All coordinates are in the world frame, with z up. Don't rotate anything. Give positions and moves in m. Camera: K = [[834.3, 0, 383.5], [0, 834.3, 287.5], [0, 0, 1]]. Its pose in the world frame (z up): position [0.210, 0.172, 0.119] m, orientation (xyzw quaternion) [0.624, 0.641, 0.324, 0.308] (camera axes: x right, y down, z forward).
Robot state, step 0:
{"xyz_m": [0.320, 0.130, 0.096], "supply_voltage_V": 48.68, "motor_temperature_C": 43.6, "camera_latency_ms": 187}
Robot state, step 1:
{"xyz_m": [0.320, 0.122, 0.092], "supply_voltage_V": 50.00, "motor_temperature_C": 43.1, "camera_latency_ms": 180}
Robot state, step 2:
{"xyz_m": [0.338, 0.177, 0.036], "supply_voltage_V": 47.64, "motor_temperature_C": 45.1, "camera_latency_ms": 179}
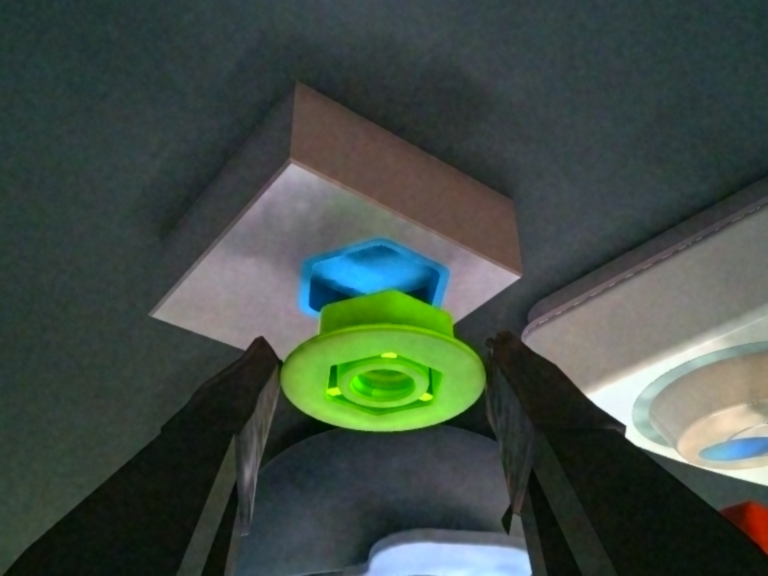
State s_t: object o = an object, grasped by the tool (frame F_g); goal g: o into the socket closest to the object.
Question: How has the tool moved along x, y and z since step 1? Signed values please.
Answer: [0.018, 0.055, -0.056]
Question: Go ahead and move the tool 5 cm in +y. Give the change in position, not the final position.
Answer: [0.000, 0.050, 0.000]
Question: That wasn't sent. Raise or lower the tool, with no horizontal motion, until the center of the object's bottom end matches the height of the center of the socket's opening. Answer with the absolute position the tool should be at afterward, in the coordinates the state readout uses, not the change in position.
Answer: [0.338, 0.177, 0.025]
